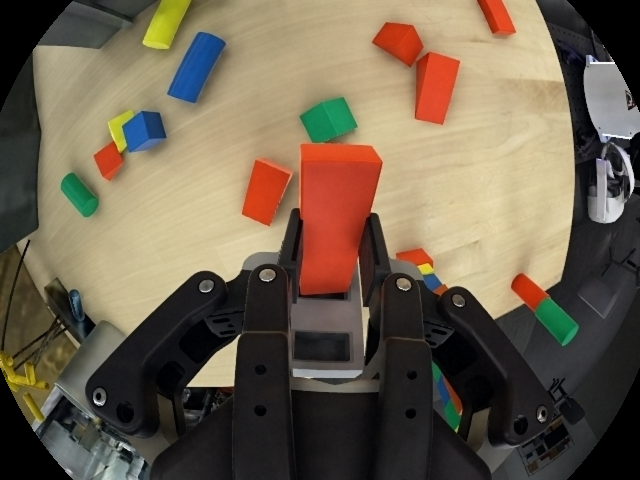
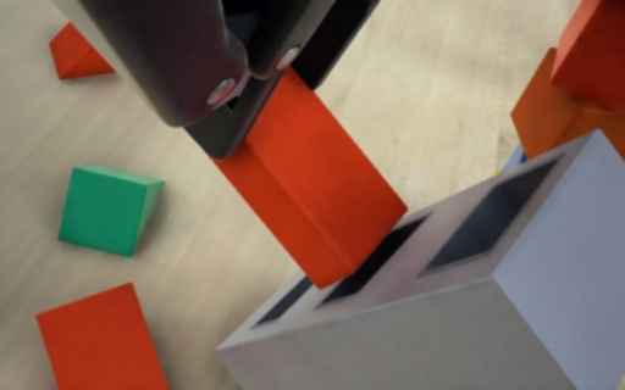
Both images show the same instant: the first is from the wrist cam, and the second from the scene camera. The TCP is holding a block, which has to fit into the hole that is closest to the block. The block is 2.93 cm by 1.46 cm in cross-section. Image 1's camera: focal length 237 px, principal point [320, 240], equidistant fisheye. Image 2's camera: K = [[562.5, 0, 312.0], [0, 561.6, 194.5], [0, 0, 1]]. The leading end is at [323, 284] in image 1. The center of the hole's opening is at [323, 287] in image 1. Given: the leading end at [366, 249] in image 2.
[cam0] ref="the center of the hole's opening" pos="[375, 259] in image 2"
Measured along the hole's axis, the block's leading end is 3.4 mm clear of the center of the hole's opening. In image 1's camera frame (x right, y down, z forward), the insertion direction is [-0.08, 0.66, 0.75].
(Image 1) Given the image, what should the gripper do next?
Roll the block 8° clockwise, as seen from its back end. Then push it straight in.
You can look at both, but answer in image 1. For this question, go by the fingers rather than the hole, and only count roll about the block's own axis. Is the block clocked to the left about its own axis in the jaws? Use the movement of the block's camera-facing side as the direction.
No
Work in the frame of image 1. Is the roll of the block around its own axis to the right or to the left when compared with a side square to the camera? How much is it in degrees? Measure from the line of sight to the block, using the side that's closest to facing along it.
Right, 13°
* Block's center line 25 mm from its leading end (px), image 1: [326, 259]
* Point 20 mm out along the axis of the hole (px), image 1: [326, 269]
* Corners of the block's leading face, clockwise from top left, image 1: [299, 275], [344, 273], [348, 292], [300, 295]
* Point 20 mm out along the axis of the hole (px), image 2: [326, 196]
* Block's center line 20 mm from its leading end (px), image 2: [315, 187]
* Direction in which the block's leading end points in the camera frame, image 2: [0.63, 0.77, 0.04]
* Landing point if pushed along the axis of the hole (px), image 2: [374, 259]
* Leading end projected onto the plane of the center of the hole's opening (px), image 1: [322, 286]
